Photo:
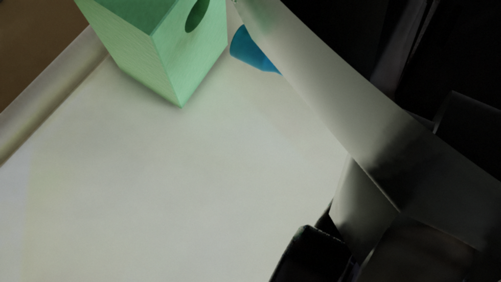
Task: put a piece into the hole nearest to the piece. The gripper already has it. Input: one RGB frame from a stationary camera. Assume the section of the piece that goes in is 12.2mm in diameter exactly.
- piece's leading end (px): (237, 39)
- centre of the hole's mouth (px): (197, 13)
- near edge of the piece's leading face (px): (232, 36)
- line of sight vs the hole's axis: 71 deg
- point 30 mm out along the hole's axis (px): (271, 59)
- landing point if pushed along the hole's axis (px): (198, 15)
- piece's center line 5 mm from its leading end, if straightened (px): (250, 47)
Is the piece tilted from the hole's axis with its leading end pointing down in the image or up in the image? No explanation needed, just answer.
down
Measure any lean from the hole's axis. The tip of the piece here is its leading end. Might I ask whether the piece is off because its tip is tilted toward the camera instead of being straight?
No
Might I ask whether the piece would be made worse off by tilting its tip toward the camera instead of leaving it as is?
No
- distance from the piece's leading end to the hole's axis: 2 mm
